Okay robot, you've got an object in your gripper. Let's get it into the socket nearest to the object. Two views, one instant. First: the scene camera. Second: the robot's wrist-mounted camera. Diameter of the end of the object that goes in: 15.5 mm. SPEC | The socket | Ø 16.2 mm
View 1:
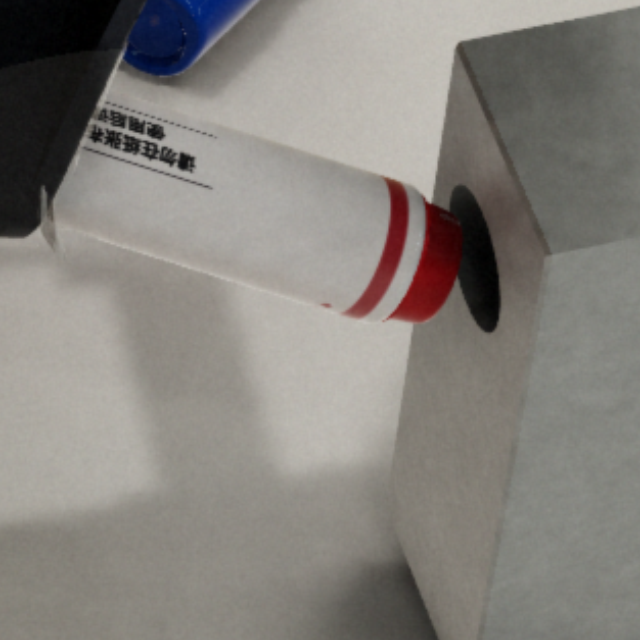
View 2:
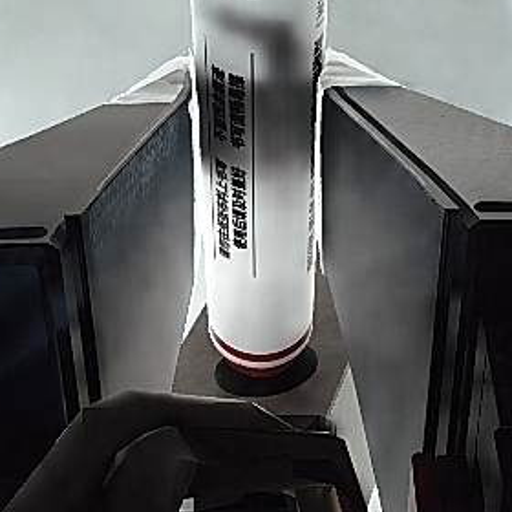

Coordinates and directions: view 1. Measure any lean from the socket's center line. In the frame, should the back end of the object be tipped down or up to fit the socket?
down
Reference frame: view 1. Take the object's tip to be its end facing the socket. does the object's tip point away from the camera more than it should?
yes
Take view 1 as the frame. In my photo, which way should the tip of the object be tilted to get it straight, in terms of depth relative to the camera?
Toward the camera
